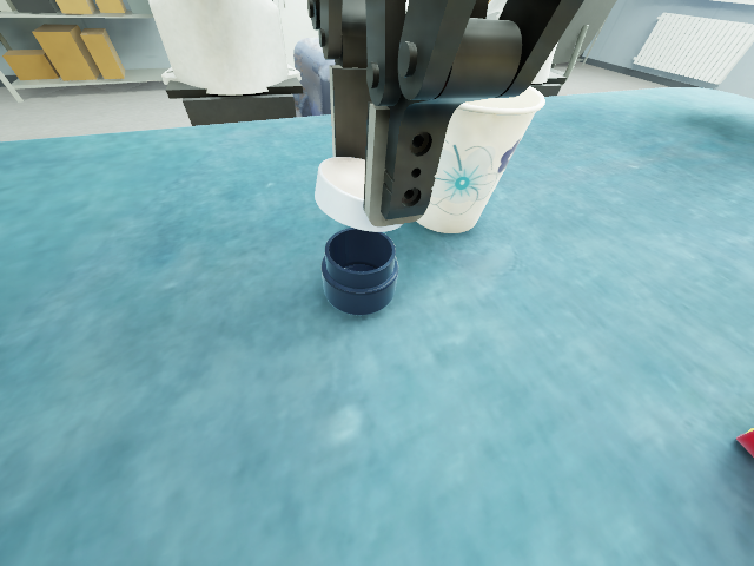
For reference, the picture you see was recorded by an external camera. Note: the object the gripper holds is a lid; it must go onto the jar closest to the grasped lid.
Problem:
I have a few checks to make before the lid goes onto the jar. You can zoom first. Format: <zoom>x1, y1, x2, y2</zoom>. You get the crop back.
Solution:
<zoom>290, 150, 440, 300</zoom>
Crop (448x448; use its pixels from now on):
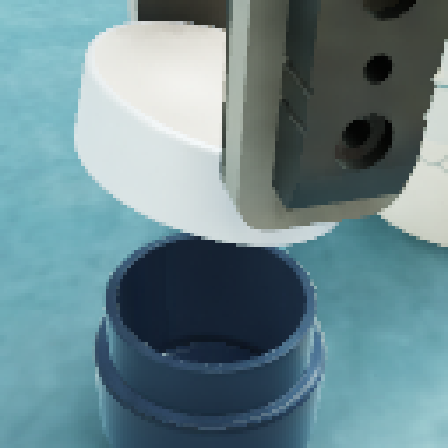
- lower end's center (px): (214, 164)
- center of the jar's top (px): (212, 295)
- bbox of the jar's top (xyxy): [105, 229, 318, 372]
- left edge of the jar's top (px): (103, 292)
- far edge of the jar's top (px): (213, 229)
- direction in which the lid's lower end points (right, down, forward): [-0.27, 0.71, 0.65]
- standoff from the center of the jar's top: 27 mm
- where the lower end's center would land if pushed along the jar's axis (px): (211, 302)
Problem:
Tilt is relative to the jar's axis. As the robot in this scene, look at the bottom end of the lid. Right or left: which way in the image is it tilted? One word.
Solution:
left
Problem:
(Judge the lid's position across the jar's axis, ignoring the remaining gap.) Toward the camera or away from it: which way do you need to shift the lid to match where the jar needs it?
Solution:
Away
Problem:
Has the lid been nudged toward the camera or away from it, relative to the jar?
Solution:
Toward it
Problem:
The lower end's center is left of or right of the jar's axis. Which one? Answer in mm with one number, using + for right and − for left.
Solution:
0
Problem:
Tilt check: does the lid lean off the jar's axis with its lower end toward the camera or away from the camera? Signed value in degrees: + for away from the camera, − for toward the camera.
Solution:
-5
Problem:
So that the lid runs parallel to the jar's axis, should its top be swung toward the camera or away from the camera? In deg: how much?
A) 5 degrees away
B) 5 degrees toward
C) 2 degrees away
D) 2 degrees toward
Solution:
B
